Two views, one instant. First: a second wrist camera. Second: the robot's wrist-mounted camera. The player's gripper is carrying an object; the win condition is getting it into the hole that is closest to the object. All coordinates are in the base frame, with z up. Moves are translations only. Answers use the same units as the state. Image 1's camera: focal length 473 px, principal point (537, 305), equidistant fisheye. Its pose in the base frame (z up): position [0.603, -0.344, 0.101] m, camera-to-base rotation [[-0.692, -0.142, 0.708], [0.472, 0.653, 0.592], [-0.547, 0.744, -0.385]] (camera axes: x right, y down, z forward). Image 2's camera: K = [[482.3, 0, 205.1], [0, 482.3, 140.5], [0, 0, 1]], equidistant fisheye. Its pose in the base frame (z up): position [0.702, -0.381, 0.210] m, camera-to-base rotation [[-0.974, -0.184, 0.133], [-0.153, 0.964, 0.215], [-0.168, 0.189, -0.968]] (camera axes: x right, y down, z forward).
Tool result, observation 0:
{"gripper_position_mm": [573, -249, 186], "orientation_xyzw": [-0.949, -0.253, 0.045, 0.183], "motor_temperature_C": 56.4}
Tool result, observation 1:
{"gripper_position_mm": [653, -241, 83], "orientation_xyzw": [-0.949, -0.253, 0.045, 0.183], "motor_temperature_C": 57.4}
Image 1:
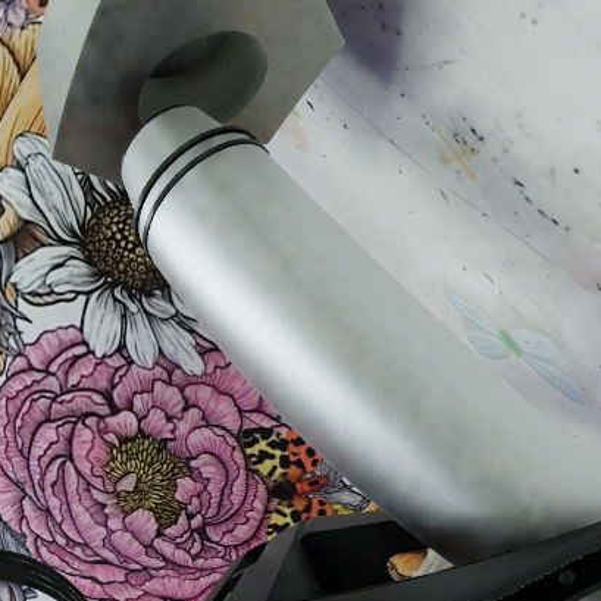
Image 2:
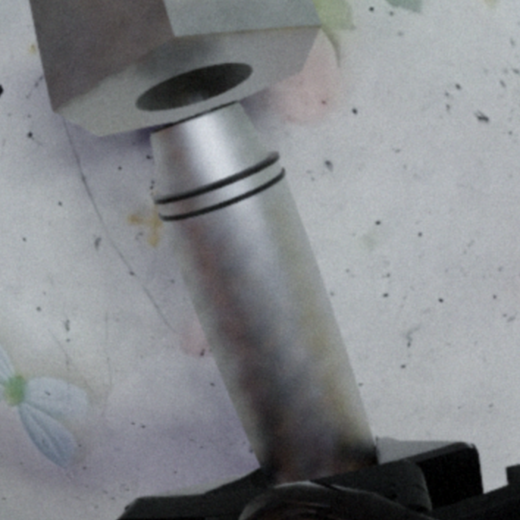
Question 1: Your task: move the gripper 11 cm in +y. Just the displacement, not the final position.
[0, 110, 0]
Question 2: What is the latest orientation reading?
[-0.949, -0.253, 0.045, 0.183]
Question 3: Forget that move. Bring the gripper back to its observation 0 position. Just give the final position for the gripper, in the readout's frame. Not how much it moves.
[573, -249, 186]
